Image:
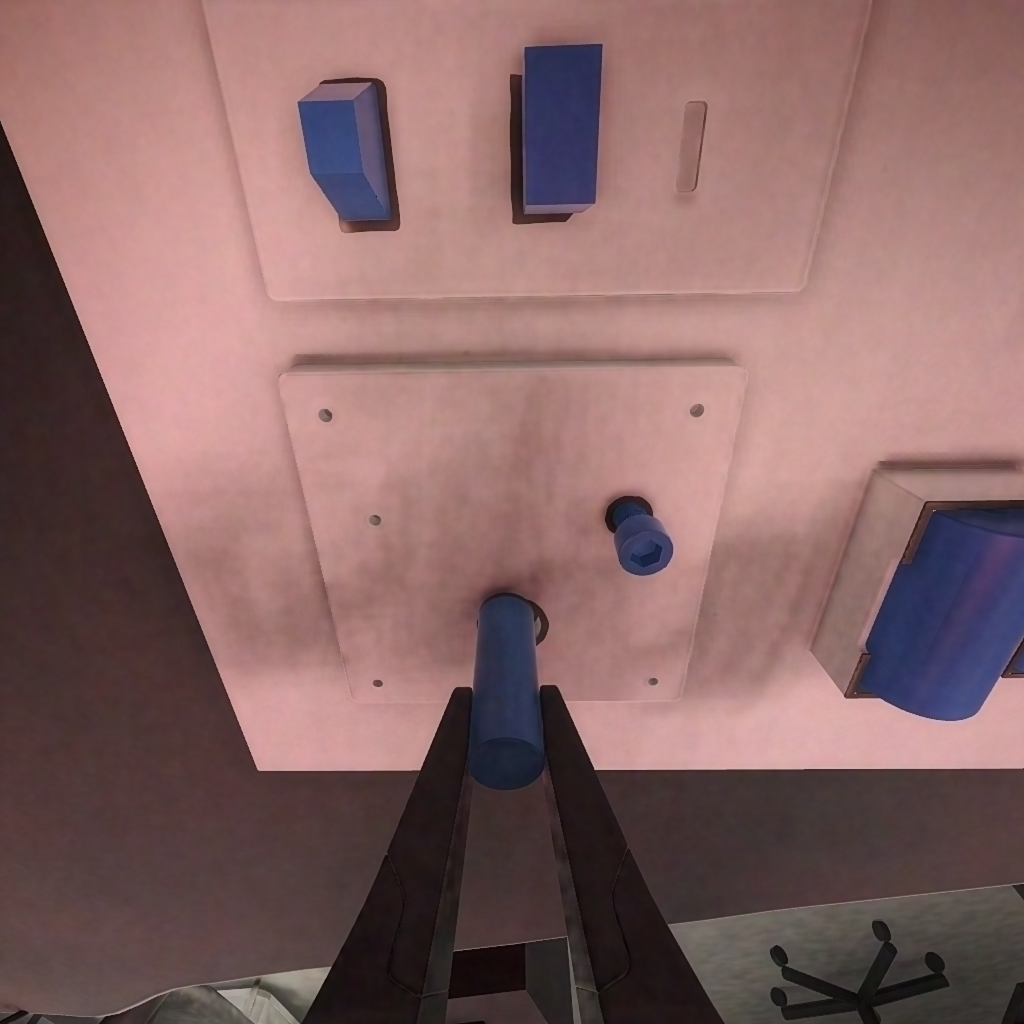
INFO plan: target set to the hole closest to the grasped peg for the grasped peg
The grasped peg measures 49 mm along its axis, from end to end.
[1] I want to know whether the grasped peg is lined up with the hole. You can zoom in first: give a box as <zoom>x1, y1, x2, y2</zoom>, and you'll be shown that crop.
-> <zoom>300, 570, 640, 910</zoom>
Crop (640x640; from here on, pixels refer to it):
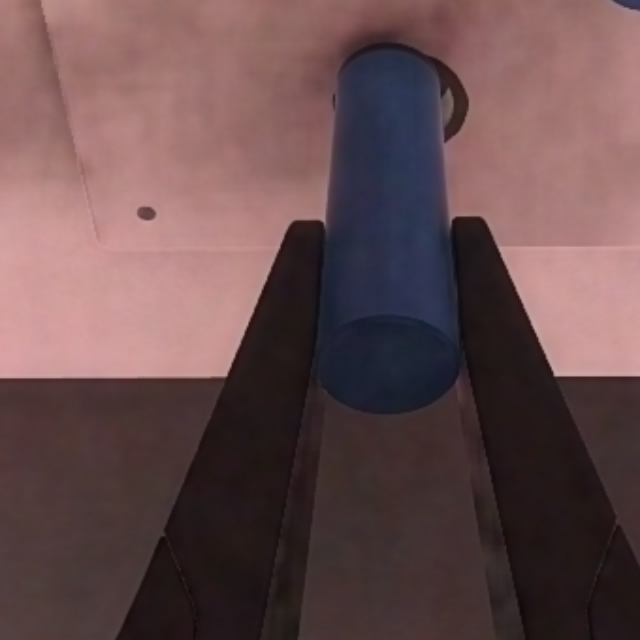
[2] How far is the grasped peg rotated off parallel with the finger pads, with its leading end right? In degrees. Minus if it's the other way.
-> 1
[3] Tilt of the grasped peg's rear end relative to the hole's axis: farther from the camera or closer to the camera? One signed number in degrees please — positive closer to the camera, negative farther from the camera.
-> 1
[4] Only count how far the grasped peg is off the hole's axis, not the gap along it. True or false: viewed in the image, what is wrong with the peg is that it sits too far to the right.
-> False
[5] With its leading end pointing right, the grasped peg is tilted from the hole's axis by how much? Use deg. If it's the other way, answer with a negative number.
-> -1
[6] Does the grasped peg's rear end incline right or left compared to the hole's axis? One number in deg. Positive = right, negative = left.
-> 1
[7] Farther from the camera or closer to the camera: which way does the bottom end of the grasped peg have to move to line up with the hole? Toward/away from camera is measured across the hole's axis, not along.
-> farther
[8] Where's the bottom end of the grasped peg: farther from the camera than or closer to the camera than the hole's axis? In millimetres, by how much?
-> 6.8 mm closer
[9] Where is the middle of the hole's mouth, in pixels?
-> [400, 106]
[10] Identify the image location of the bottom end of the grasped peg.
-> [387, 82]
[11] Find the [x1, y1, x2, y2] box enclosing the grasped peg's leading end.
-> [336, 40, 439, 122]
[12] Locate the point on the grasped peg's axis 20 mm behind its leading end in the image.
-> [387, 174]
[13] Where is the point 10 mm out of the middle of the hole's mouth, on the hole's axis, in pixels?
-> [400, 149]
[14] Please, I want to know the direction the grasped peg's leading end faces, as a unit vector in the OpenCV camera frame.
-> [-0.01, -0.44, 0.90]
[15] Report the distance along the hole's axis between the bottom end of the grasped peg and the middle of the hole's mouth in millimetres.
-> 2.5 mm
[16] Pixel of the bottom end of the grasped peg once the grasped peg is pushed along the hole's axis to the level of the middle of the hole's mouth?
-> [388, 72]
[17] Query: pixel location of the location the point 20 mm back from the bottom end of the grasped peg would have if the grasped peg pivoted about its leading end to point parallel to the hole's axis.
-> [385, 176]
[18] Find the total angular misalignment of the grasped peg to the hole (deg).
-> 2
